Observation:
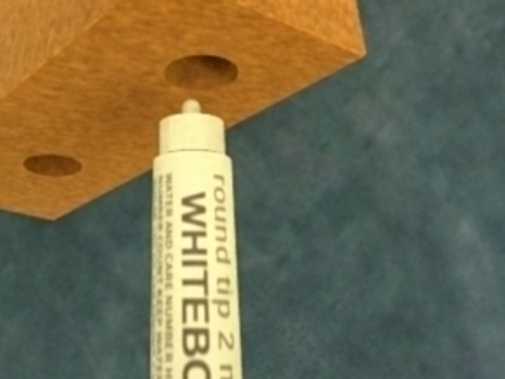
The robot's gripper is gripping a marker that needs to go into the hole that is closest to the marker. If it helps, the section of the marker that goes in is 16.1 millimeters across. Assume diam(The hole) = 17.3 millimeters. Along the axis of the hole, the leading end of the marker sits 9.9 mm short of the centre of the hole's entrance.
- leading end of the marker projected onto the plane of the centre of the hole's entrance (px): (190, 59)
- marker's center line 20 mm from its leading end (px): (192, 197)
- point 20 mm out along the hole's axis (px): (203, 157)
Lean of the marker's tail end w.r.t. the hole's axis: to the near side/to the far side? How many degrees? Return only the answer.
6.5° to the far side
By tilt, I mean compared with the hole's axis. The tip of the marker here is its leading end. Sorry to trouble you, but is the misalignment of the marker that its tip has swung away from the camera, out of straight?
No
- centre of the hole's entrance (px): (201, 73)
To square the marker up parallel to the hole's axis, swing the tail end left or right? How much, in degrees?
0.0°
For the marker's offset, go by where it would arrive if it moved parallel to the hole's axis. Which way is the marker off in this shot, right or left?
It's off to the left.
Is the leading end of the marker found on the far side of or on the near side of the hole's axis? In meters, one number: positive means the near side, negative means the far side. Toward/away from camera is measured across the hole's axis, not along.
0.0066
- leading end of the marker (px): (191, 100)
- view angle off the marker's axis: 70.9°
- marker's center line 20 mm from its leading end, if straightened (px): (192, 193)
